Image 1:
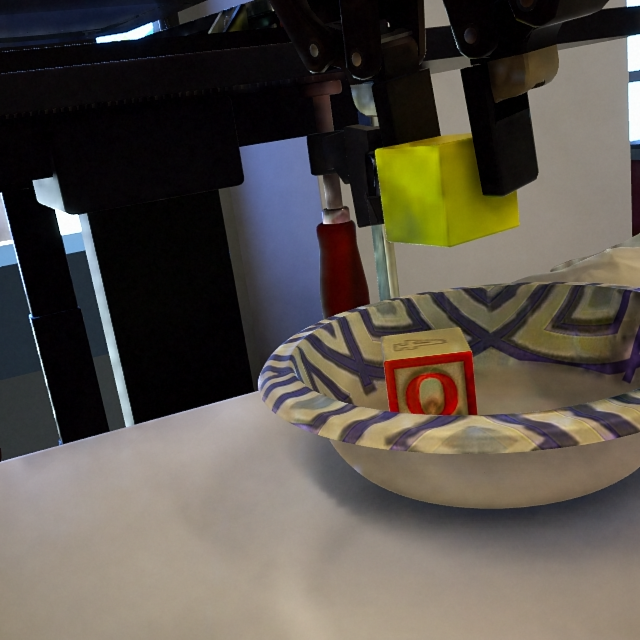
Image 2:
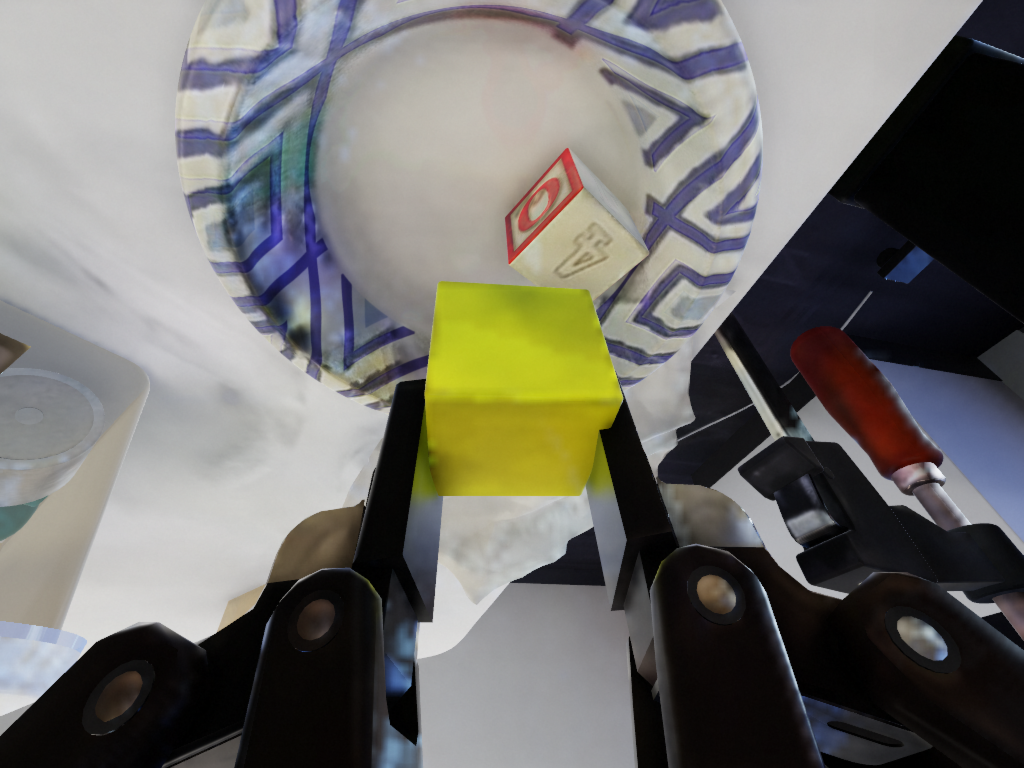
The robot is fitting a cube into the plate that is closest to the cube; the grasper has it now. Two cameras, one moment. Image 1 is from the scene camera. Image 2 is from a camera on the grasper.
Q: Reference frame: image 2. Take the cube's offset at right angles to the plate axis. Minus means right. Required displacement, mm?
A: 5.4 mm

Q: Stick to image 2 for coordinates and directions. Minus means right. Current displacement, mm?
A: -5.4 mm

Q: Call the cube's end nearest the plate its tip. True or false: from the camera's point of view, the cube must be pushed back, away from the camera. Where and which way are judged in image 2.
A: True

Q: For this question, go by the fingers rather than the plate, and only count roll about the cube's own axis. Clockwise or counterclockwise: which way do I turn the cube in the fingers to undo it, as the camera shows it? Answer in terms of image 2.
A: counterclockwise

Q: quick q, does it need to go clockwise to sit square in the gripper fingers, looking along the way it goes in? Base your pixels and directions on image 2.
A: no
